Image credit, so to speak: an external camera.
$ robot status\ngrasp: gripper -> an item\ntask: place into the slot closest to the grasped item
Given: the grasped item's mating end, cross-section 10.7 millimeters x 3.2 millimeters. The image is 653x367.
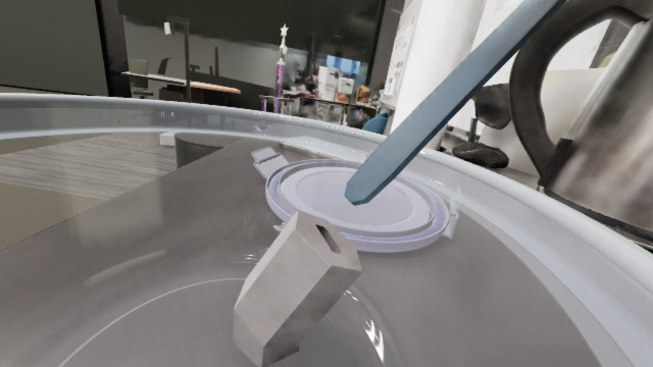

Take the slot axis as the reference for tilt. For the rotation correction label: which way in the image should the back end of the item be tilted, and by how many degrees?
Left, 5.6°
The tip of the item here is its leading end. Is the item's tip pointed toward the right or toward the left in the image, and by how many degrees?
Toward the left, 5.6°
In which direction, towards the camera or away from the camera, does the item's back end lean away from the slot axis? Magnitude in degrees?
7.7° away
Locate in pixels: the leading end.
(349, 200)
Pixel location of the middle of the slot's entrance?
(328, 238)
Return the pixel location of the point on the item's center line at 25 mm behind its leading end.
(410, 137)
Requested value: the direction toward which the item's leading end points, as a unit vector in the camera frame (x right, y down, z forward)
[-0.69, 0.72, 0.09]
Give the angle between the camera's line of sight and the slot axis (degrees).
68.5
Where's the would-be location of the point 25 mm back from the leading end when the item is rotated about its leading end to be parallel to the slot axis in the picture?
(405, 130)
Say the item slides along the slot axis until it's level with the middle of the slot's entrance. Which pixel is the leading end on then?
(320, 236)
